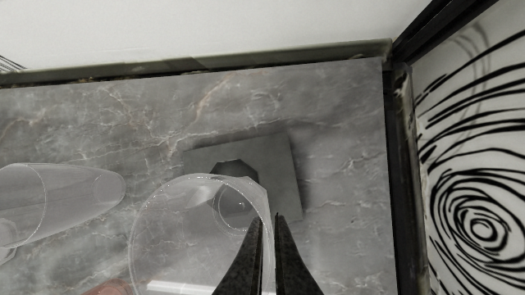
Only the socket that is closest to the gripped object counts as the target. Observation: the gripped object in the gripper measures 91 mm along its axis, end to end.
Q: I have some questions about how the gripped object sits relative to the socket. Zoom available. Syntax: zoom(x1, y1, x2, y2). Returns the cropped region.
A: zoom(170, 145, 320, 295)
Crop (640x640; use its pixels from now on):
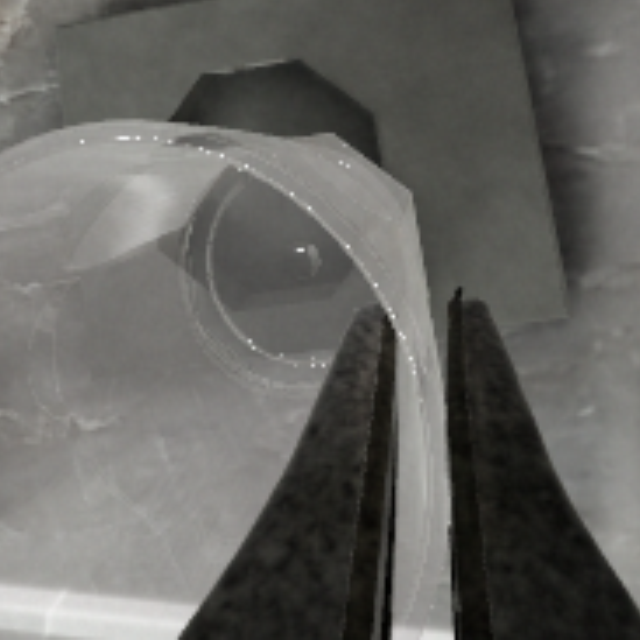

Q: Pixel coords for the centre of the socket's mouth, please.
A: (265, 182)

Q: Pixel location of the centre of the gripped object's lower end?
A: (304, 258)

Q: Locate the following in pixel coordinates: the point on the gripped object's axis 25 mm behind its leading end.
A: (275, 289)

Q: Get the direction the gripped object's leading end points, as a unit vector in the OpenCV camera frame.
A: [0.12, 0.10, 0.99]

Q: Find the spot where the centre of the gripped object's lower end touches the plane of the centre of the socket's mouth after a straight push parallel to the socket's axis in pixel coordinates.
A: (305, 257)

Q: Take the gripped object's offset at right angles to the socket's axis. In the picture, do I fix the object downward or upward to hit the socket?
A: Fix it upward in the picture.

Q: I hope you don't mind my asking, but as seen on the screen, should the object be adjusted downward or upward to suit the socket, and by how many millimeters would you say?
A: Upward, 19 mm
